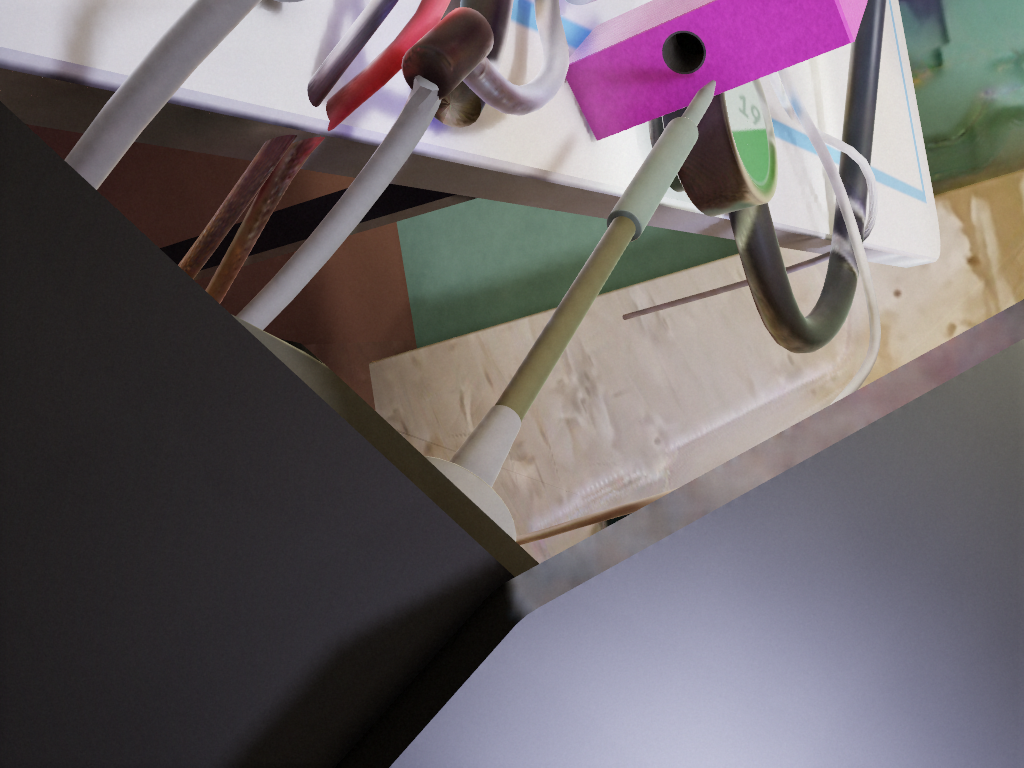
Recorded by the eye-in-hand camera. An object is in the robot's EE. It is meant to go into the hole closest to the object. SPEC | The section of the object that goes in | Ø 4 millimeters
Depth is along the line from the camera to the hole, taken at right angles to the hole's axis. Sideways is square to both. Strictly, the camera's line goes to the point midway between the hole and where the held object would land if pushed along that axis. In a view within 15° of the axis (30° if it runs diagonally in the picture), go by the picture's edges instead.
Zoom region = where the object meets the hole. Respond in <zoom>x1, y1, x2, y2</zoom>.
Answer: <zoom>630, 10, 820, 200</zoom>
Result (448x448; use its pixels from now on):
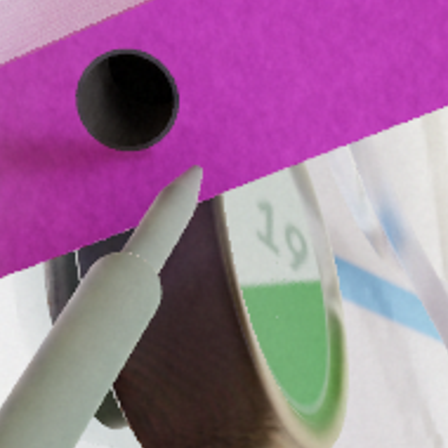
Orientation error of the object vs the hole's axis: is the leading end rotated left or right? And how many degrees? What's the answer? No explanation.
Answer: right, 1 deg
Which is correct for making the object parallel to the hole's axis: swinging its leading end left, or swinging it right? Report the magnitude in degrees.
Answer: left, 1 deg
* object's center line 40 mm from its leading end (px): (85, 350)
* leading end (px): (196, 170)
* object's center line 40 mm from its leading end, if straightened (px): (104, 336)
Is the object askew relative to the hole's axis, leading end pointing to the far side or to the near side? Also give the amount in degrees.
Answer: near side, 3 deg
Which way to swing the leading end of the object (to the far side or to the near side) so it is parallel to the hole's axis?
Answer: far side
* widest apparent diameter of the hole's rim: 94 px
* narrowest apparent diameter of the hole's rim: 90 px
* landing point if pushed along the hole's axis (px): (209, 148)
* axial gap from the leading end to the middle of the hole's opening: 6 mm
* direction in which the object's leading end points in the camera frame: [0.38, -0.60, 0.70]
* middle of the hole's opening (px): (127, 100)
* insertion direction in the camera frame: [0.34, -0.58, 0.74]
